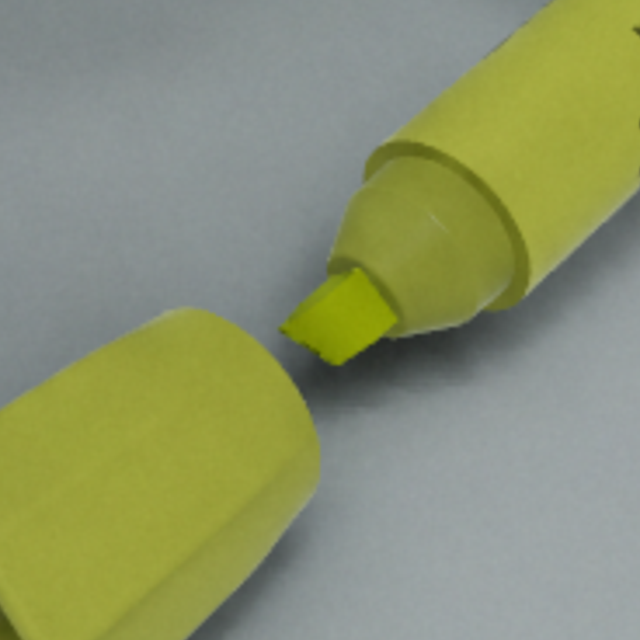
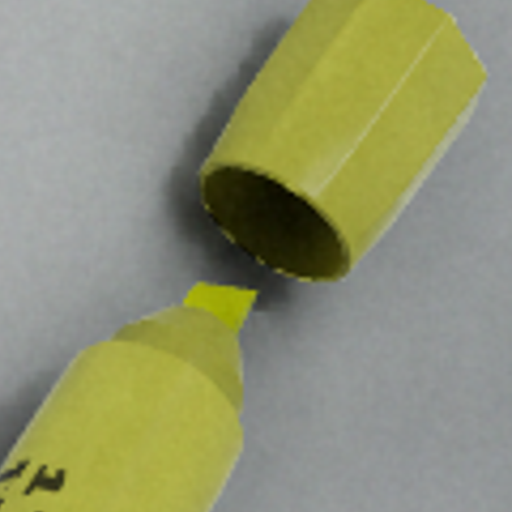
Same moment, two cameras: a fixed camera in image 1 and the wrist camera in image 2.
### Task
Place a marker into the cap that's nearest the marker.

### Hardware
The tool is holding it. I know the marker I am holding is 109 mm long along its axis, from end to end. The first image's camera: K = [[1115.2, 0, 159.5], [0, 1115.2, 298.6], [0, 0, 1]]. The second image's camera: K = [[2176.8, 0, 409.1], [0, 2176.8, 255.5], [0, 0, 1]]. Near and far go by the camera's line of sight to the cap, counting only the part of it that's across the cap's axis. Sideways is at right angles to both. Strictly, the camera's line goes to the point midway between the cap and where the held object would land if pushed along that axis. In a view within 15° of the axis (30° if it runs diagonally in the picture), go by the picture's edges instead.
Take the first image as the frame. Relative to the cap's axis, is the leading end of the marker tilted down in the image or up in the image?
down

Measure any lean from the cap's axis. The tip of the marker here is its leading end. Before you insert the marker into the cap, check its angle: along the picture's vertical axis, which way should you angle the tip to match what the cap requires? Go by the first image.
Up

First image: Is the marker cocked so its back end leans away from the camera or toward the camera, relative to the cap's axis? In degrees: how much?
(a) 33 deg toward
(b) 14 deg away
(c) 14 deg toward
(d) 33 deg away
c

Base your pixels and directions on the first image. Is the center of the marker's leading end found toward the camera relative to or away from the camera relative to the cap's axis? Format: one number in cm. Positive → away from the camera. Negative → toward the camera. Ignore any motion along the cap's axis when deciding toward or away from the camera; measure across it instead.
0.0
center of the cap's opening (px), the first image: x=230, y=409
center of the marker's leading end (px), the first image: x=295, y=349
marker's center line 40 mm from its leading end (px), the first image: x=623, y=58
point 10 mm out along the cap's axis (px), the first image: x=320, y=339
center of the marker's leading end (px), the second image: x=236, y=285
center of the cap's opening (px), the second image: x=273, y=224
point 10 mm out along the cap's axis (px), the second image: x=213, y=307
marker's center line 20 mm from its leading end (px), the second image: x=139, y=448
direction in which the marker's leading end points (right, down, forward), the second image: [0.34, -0.65, 0.67]
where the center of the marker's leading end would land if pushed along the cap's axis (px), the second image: x=279, y=225
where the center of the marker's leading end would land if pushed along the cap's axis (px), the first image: x=228, y=401
